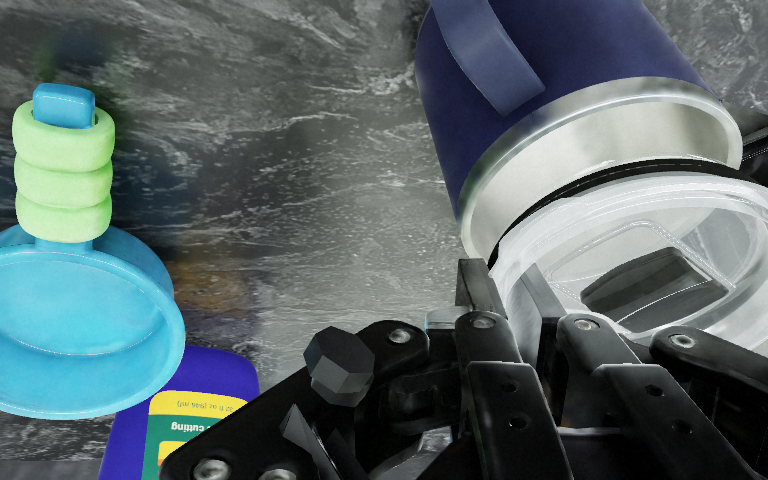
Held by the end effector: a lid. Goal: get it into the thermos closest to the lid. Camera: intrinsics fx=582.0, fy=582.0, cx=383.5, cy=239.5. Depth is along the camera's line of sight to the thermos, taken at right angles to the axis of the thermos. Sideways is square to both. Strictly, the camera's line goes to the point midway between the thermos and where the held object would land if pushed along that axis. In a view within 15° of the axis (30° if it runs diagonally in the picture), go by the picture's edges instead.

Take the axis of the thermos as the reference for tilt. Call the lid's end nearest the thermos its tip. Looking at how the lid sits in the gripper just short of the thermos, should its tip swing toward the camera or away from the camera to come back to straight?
Its tip should swing 10° toward the camera.

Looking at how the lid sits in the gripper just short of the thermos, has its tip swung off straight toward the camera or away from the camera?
Its tip has swung 10° away from the camera.

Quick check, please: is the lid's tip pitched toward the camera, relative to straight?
No

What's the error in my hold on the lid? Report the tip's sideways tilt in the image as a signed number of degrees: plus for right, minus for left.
3°
